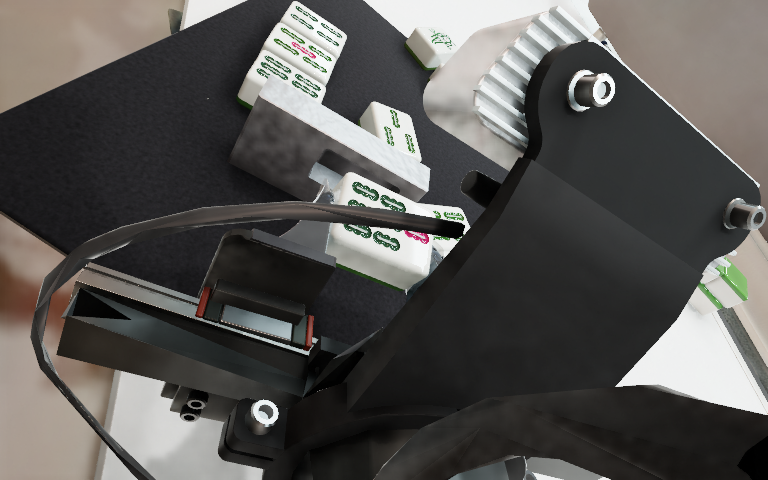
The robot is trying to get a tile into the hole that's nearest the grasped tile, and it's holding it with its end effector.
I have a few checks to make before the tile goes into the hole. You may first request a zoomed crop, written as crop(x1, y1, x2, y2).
crop(200, 0, 560, 360)
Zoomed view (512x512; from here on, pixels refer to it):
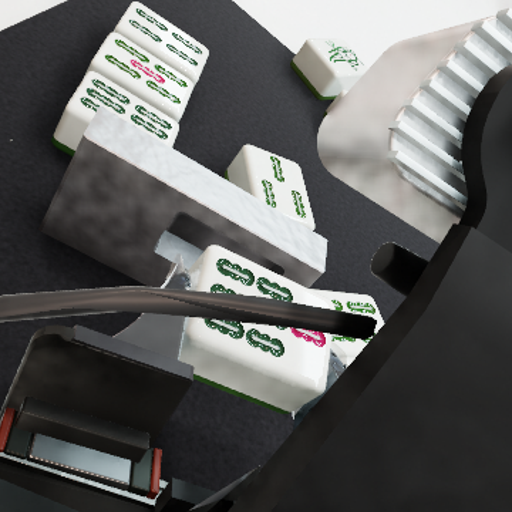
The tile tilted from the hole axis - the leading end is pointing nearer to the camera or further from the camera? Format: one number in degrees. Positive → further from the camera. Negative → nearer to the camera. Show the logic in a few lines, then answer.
If it were straight, the tile would be seen about 43° from end-on
It's seen about 54° from end-on
Its back end leans 54 - 43 = 11° further from the camera, so its leading end points nearer to the camera
Answer: -11
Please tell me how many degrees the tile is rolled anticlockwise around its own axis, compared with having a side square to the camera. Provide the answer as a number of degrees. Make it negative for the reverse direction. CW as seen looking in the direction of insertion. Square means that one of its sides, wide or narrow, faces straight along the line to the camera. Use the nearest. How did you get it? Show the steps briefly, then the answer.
Across its leading end, its midline runs from (196, 257) to (318, 315)
Square to the camera, that would run from (190, 273) to (328, 301)
So it's rolled about 23° clockwise
Answer: -23
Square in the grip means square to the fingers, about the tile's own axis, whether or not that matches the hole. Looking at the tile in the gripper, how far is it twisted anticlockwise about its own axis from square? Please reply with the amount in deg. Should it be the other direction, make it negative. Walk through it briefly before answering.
Across its leading end, its midline runs from (196, 257) to (318, 315)
Square in the fingers, that would run from (196, 257) to (317, 315)
So it's rolled about 1° anticlockwise
Answer: +1
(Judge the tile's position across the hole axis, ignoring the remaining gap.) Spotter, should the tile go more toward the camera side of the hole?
No
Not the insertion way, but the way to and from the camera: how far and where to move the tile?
25.9 mm farther from the camera
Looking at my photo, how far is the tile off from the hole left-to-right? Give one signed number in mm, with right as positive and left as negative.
+15.3 mm
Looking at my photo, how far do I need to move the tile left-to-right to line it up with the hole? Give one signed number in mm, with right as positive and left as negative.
-15.3 mm
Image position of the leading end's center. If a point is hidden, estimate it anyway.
(259, 287)
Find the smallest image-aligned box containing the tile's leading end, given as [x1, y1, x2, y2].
[182, 239, 337, 329]
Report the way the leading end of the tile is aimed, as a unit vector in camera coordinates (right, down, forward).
[0.15, -0.84, 0.52]
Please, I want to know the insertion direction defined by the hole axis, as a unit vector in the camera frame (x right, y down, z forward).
[0.12, -0.73, 0.67]
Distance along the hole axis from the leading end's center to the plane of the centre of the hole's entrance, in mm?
37.0 mm
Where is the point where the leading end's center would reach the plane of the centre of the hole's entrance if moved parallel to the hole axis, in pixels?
(273, 214)
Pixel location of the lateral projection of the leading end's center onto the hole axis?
(200, 332)
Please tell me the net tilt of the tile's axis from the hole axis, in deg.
11
